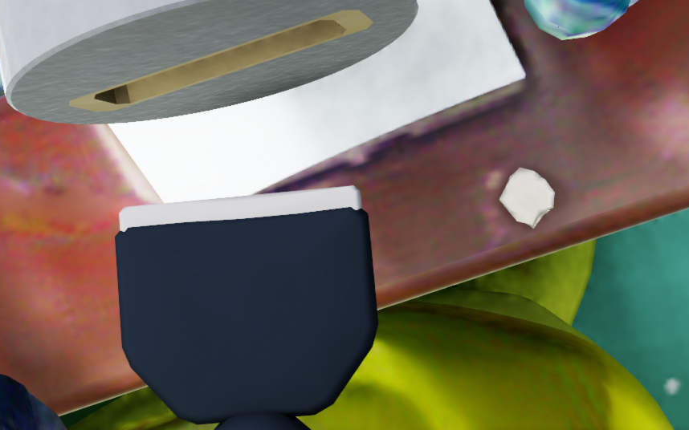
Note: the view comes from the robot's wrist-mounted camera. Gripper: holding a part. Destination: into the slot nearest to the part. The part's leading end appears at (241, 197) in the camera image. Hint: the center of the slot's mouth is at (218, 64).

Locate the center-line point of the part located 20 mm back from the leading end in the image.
(250, 311)
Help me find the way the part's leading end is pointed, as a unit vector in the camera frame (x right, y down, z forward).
[-0.09, -0.99, 0.11]
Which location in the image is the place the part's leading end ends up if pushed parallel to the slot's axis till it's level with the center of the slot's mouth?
(210, 70)
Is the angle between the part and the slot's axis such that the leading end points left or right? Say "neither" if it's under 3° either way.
Right
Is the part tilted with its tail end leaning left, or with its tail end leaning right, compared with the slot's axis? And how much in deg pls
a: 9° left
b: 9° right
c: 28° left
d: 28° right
a
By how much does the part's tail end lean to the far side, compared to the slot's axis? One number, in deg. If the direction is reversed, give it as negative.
1
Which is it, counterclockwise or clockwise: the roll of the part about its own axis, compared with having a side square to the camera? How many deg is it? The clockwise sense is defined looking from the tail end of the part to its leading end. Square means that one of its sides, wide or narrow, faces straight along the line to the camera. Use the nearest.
8° counterclockwise
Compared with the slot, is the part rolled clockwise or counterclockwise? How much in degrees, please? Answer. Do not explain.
14° clockwise
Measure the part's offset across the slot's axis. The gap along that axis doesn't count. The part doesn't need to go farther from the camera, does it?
No, it doesn't.
